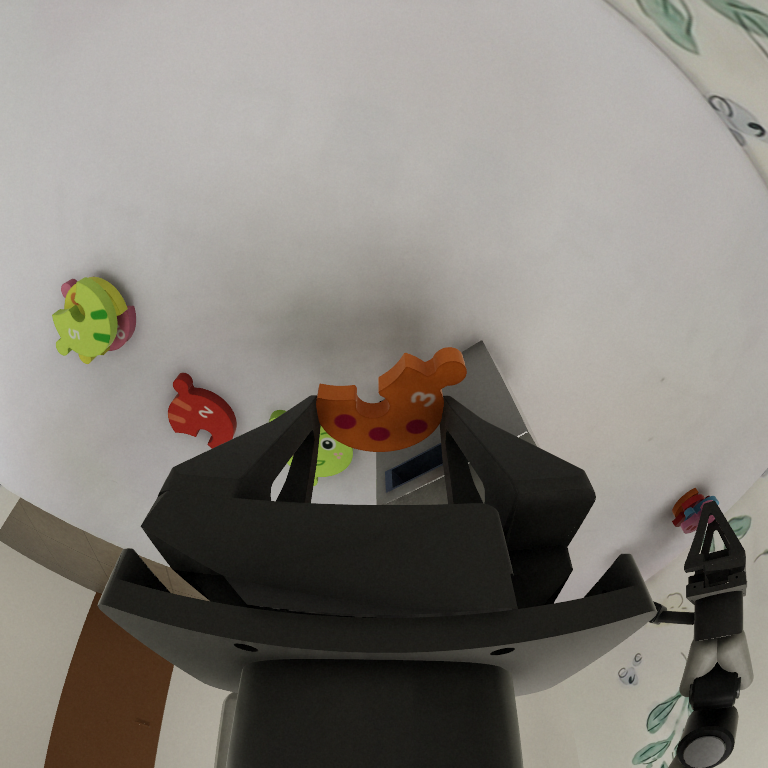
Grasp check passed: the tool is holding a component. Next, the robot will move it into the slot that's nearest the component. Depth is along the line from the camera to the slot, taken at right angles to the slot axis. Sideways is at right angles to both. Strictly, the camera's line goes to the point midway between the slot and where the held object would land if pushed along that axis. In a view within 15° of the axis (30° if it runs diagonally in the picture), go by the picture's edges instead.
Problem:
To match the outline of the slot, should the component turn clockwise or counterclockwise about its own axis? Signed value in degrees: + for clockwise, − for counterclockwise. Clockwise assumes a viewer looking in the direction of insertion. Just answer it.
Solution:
-5
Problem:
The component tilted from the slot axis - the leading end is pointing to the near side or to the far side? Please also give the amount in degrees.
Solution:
6° to the far side
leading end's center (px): (413, 437)
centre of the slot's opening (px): (433, 458)
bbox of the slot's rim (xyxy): [391, 426, 480, 488]
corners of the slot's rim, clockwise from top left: (391, 469), (474, 426), (480, 443), (392, 488)
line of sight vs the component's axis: 47°
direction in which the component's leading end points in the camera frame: [0.58, 0.60, 0.56]
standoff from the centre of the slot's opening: 16 mm
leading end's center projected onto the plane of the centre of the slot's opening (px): (432, 458)
